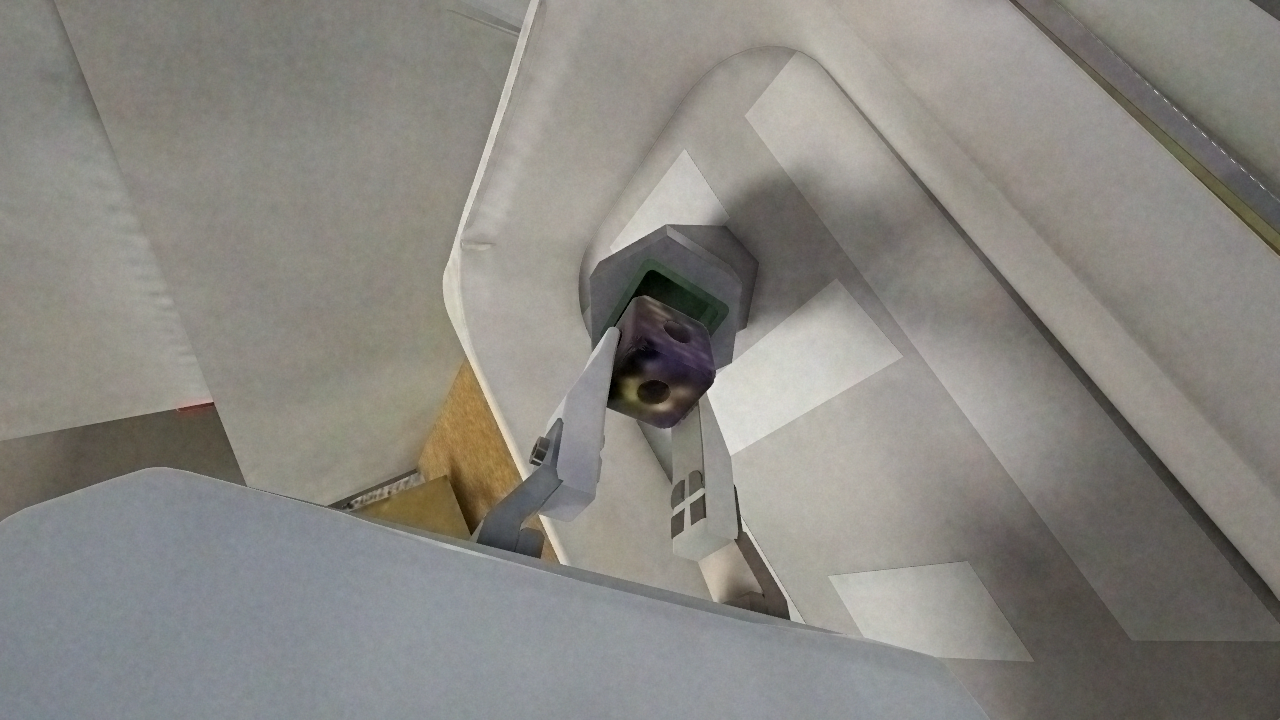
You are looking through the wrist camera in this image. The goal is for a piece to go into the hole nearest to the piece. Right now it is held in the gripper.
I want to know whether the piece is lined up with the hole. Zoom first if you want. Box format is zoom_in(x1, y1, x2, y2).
zoom_in(560, 210, 800, 450)
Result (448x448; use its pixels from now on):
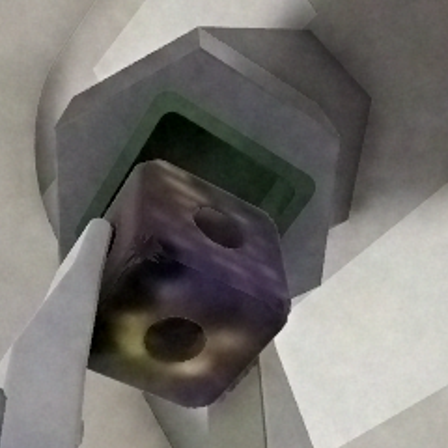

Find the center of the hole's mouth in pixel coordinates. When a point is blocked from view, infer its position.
[192, 211]

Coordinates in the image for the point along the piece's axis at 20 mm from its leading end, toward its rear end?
[174, 293]

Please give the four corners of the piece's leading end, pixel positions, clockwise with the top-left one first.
[145, 147], [277, 214], [198, 312], [76, 258]

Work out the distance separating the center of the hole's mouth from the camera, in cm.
18.6 cm

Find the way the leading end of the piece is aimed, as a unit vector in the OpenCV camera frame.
[0.02, -0.63, 0.78]

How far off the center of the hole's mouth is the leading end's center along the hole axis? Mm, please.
16.9 mm

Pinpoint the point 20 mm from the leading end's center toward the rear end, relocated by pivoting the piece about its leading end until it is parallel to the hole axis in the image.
[173, 275]

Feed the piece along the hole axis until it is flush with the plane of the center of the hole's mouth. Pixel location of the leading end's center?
[175, 210]

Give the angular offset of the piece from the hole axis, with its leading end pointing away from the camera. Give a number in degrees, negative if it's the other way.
-13

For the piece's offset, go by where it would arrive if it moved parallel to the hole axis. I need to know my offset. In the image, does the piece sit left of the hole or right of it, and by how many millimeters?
Left of it, 4.3 mm

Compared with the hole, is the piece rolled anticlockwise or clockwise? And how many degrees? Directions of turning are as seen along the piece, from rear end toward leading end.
Anticlockwise, 1 deg

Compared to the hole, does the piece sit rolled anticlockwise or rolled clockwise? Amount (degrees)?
Anticlockwise, 1 deg

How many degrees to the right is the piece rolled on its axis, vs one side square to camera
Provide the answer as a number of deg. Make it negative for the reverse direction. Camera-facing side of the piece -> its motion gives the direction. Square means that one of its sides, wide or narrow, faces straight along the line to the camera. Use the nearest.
31

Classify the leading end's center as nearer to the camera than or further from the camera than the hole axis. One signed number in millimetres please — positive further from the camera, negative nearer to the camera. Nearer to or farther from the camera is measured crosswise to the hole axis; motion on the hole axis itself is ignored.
-0.3
